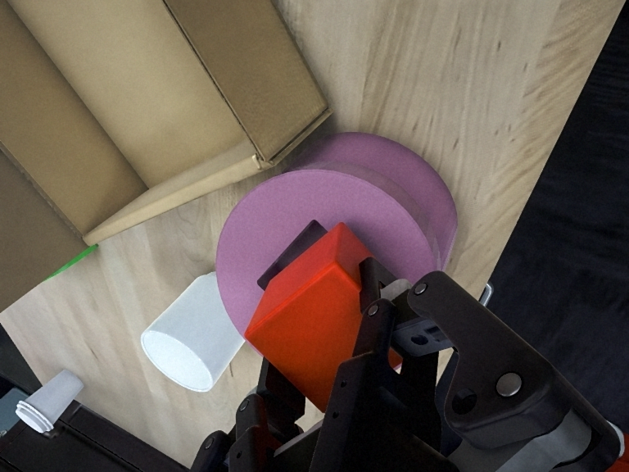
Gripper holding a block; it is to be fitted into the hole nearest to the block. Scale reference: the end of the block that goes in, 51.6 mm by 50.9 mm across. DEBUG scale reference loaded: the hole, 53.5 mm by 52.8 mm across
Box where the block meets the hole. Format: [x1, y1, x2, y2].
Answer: [130, 152, 450, 472]
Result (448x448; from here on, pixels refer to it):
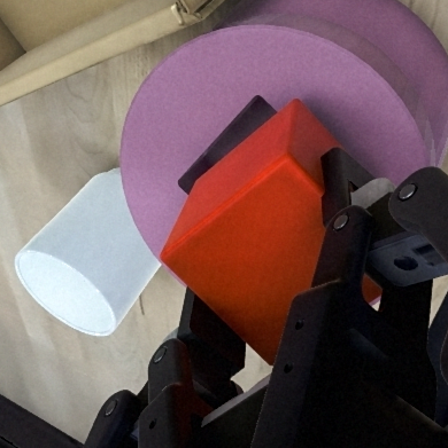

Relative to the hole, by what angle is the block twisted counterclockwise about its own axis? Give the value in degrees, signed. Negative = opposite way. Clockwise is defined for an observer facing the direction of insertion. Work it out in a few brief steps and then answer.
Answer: Across its leading end, its midline runs from [243, 139] to [336, 236]
Matched to the hole, that would run from [238, 145] to [341, 231]
So it's rolled about 7° clockwise
Answer: -7

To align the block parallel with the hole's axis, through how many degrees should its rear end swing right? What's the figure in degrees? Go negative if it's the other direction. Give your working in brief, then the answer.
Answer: Leading end at [290, 188]
50 mm back along its center line: [280, 263]
If it were straight, that would be at [248, 256]
The difference has a component of 31.0 px right
At about 3.35 px/mm, that's 31.0 / 3.35 = 9.3 mm
Its rear end leans asin(9.3 / 50) = 11° that way, so its leading end points left
Answer: -11

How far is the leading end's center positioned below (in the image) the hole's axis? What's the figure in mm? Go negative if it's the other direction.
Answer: -4.2

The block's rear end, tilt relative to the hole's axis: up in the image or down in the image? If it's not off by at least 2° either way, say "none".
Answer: none

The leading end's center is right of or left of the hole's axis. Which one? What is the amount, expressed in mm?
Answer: Right, 12.5 mm
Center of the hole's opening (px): [264, 187]
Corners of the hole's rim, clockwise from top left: [257, 93], [361, 191], [270, 273], [175, 182]
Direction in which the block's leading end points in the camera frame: [0.11, -0.32, 0.94]
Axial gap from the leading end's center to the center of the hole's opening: 7.6 mm
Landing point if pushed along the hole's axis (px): [295, 181]
